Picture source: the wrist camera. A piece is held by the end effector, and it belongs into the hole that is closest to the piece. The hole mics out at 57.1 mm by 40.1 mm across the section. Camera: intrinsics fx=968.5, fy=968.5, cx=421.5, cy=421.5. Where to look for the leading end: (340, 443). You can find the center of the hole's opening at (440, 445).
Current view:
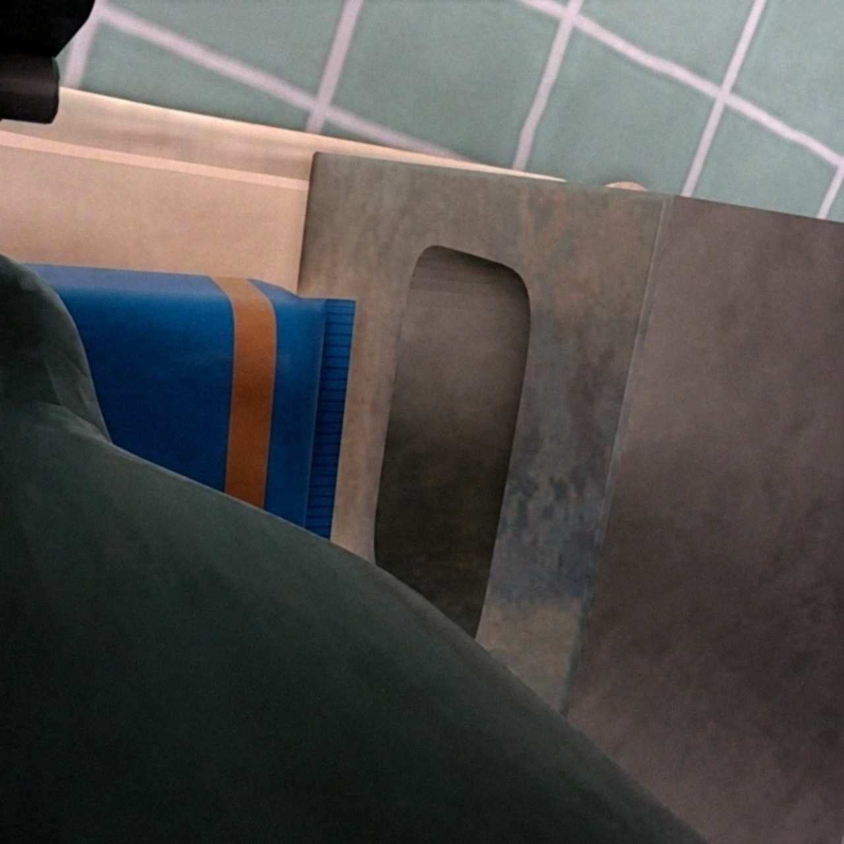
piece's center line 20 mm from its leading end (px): (226, 442)
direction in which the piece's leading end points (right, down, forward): [0.93, 0.02, 0.37]
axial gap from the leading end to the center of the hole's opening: 4.3 mm
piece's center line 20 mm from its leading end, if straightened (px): (227, 440)
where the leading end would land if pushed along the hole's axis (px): (362, 443)
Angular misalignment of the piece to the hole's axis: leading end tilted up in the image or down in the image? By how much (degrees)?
1° up
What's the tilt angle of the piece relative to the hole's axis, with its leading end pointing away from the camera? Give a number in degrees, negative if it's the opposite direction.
-3
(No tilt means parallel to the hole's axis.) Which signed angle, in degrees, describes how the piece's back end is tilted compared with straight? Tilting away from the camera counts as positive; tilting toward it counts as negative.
+3°
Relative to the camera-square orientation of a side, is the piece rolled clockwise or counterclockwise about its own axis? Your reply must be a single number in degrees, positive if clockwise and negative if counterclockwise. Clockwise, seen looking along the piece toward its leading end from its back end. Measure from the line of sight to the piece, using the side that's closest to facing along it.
18
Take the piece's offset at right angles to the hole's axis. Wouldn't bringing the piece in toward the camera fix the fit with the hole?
Yes
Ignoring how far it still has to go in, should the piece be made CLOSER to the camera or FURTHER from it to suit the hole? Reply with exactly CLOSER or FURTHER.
CLOSER
